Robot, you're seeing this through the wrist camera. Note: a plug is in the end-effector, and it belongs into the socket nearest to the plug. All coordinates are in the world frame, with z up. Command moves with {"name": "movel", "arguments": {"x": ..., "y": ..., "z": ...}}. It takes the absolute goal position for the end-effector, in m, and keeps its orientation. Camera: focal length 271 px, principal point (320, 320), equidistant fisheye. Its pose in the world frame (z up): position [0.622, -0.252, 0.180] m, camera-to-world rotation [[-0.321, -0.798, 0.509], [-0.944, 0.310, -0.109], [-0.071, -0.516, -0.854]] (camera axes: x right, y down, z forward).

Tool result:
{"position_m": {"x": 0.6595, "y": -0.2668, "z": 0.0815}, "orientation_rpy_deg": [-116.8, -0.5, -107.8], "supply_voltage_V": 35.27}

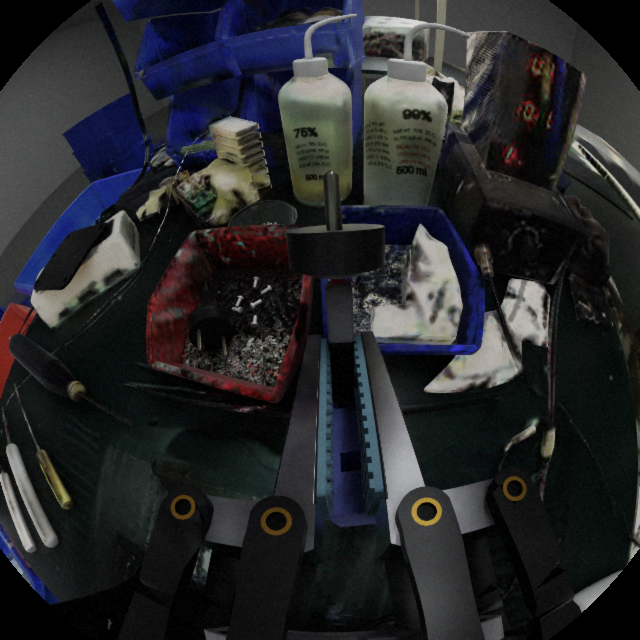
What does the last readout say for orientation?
[-116.8, -0.5, -107.8]
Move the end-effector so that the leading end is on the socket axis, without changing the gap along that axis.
{"name": "movel", "arguments": {"x": 0.6614, "y": -0.2677, "z": 0.0808}}
